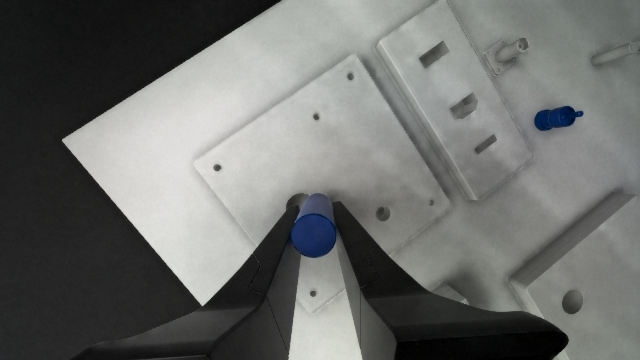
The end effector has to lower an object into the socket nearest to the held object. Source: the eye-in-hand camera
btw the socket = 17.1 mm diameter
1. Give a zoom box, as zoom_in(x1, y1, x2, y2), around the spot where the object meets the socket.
zoom_in(240, 150, 360, 270)
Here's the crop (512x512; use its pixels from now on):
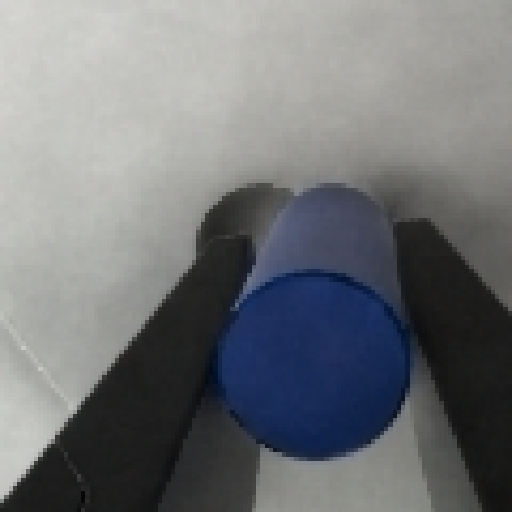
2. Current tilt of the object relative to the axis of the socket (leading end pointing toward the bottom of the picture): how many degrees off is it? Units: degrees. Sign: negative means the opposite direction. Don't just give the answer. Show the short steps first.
Leading end at [332, 244]
30 mm back along its center line: [323, 306]
If it were straight, that would be at [370, 294]
The difference has a component of 10.5 px toward the bottom of the picture
At about 9.82 px/mm, that's 10.5 / 9.82 = 1.1 mm
Its tail end leans asin(1.1 / 30) = 2° that way, so its leading end points toward the top of the picture
Final answer: -2
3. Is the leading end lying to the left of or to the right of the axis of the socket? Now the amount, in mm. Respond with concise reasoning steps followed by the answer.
Leading end at [332, 244], socket at [261, 248]
Gap along the axis ≈ 4.7 mm
Pushed straight in, it lands at [328, 238]
Its miss has a component of 66.6 px to the right
Scale that way ≈ 7.4 px/mm
Offset = 66.6 / 7.4 = 9.0 mm
Final answer: right, 9.0 mm
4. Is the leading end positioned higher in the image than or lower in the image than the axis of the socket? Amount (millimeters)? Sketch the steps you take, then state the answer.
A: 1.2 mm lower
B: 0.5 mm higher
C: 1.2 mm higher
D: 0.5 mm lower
Leading end at [332, 244], socket at [261, 248]
Gap along the axis ≈ 4.7 mm
Pushed straight in, it lands at [328, 238]
Its miss has a component of 8.6 px toward the top of the picture
Scale that way ≈ 7.36 px/mm
Offset = 8.6 / 7.36 = 1.2 mm
Final answer: C
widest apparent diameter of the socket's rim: 130 px
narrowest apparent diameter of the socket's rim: 126 px
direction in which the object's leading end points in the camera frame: [0.02, -0.09, 1.00]
